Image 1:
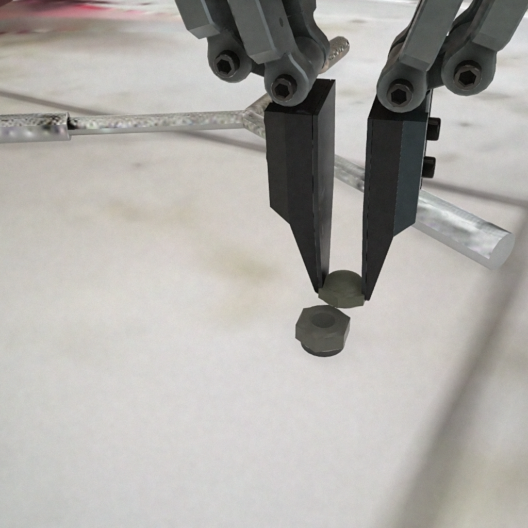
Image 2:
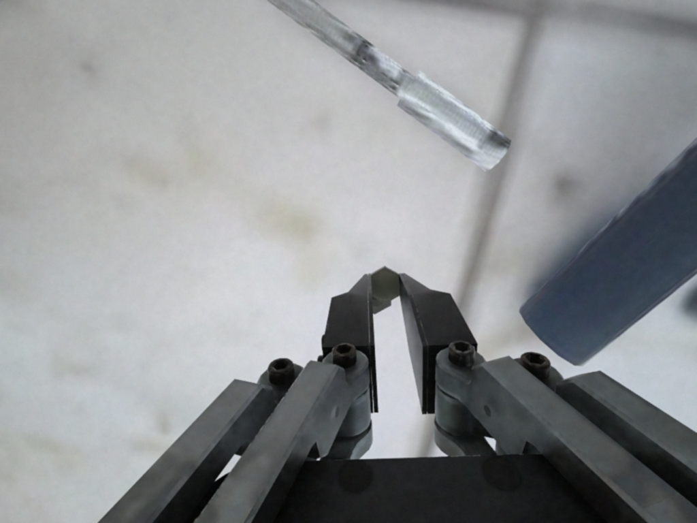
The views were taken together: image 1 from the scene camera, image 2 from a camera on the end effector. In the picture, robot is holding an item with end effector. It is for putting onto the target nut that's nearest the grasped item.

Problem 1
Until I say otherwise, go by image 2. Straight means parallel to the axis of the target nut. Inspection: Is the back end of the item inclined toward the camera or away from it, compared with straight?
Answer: The back end is inclined 7° toward the camera.
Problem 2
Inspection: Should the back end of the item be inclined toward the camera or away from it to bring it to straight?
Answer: The back end should be inclined 7° away from the camera.
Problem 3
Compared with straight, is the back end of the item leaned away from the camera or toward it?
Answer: Toward the camera
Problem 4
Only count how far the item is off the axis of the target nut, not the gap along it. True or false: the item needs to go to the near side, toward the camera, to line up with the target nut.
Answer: False
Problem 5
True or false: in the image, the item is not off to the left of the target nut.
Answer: True
